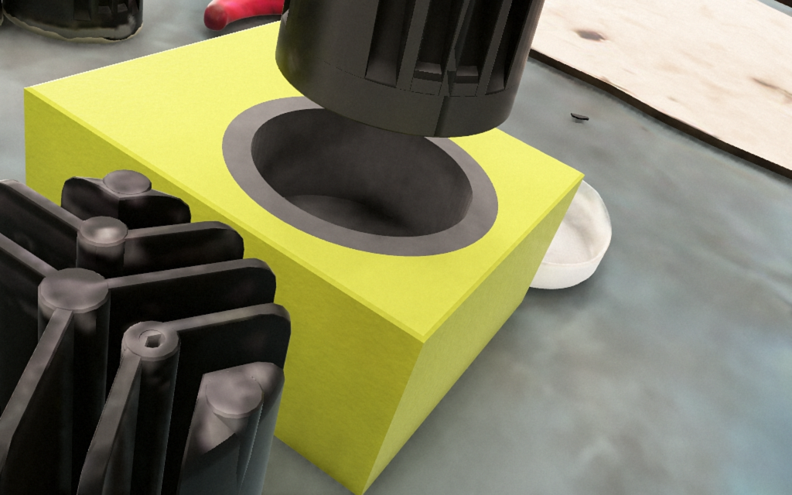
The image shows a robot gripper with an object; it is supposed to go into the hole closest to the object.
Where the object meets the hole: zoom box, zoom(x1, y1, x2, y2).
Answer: zoom(160, 0, 570, 410)
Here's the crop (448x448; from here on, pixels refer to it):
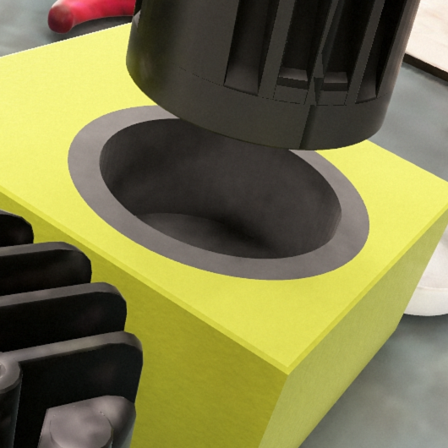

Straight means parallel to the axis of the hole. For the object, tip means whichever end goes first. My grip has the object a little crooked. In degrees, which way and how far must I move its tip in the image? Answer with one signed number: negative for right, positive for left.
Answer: 3°

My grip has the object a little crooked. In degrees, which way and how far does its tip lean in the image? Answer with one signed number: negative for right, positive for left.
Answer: -3°

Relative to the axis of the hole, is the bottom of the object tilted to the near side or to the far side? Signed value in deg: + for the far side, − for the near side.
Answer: 0
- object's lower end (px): (257, 83)
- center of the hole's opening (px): (223, 181)
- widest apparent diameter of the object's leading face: 265 px
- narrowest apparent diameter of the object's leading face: 108 px
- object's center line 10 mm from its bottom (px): (269, 32)
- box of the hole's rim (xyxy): [100, 118, 341, 258]
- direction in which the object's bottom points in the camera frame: [-0.22, 0.78, 0.59]
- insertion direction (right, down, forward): [-0.27, 0.77, 0.58]
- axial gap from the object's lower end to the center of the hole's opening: 22 mm
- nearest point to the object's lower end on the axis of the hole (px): (252, 81)
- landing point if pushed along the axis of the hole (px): (228, 182)
